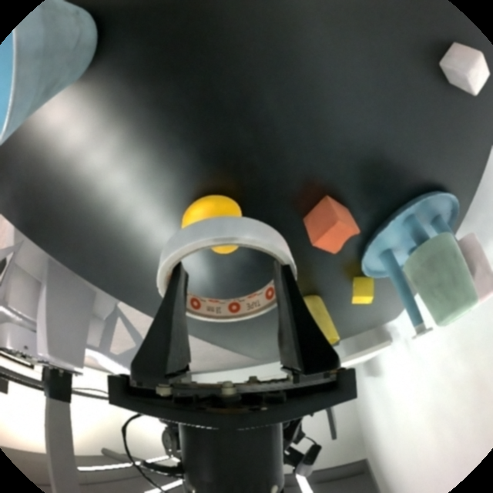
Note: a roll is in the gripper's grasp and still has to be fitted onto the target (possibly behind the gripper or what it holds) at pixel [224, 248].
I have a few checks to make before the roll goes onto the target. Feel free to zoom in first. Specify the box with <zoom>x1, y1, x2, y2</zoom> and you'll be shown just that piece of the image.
<zoom>130, 150, 340, 360</zoom>
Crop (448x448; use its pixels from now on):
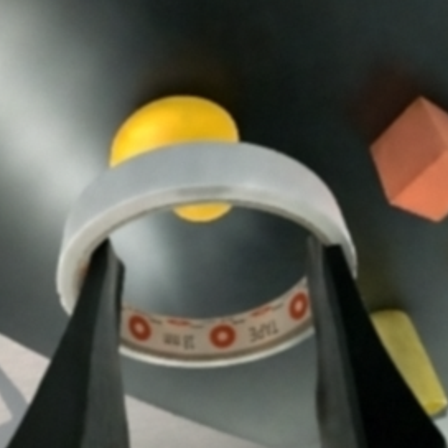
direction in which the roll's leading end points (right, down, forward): [-0.13, -0.69, 0.71]
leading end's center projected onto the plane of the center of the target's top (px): [201, 209]
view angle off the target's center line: 51°

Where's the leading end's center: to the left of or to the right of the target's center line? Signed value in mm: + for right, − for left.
0
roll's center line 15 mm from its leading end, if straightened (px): [208, 294]
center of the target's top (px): [202, 210]
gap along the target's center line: 18 mm

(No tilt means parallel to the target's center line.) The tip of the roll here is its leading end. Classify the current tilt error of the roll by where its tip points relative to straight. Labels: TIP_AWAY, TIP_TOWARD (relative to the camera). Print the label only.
TIP_AWAY

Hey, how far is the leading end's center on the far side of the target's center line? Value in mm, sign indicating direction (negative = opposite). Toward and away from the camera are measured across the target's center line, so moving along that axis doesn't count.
0
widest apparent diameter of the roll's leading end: 276 px
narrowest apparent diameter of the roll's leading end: 187 px
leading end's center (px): [205, 253]

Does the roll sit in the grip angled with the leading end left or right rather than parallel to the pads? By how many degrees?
left, 4°
